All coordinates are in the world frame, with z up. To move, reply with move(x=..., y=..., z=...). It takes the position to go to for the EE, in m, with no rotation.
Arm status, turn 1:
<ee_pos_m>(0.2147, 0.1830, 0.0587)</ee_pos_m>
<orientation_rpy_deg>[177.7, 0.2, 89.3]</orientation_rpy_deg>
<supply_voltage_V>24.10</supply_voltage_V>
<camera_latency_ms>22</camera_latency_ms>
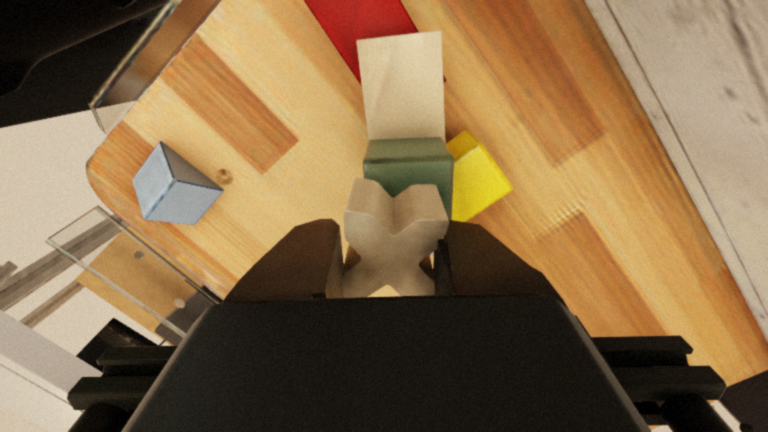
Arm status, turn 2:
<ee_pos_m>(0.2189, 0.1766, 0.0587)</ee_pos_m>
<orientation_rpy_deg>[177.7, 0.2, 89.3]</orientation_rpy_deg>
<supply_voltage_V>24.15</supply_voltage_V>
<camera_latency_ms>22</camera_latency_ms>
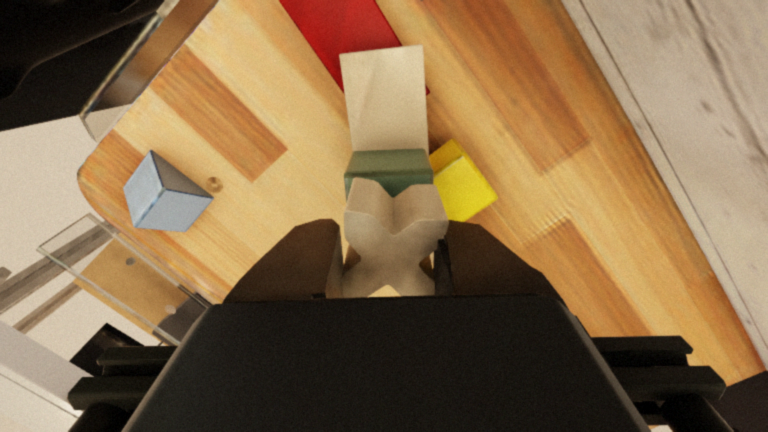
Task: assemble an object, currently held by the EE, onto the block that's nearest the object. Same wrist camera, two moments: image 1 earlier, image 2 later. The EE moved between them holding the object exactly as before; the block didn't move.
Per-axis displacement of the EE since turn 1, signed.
(0.0042, -0.0064, 0.0000)
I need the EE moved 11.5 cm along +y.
move(x=0.2189, y=0.2916, z=0.0587)
